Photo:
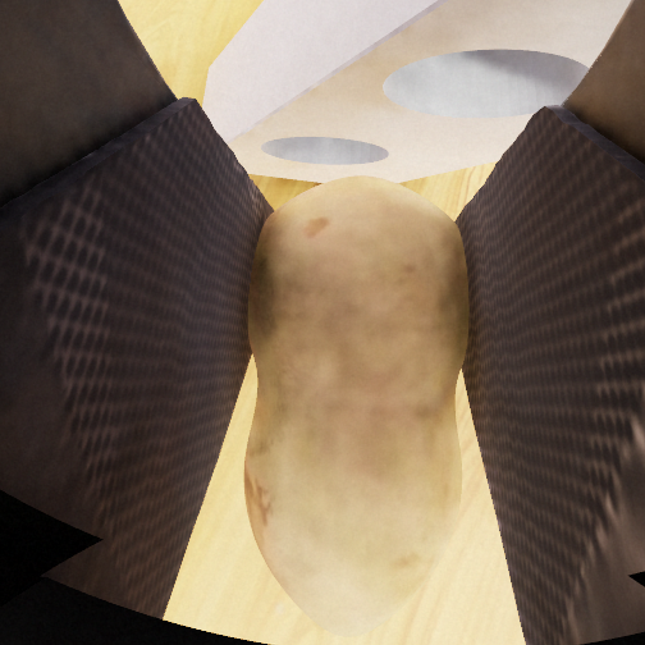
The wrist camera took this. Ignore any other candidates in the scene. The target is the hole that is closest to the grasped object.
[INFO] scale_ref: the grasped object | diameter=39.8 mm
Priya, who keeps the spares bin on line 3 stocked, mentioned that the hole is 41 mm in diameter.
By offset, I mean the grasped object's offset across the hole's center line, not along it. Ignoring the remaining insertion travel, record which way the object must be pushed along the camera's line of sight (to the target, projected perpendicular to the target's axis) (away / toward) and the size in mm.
Away, 5.0 mm
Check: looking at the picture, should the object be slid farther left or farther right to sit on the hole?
Farther right
